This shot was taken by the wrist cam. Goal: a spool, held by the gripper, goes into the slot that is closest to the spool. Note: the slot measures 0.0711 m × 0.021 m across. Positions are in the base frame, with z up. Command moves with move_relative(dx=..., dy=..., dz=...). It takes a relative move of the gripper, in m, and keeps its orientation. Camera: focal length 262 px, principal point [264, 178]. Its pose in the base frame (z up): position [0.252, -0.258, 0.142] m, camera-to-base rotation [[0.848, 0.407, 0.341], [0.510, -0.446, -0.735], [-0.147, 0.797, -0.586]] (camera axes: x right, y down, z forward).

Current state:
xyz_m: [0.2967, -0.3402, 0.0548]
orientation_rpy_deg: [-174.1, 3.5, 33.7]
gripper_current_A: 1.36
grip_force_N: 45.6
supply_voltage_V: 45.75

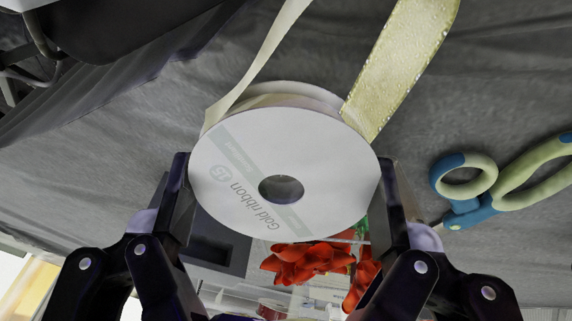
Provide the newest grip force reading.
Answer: 45.6 N
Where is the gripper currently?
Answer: [0.2967, -0.3402, 0.0548]
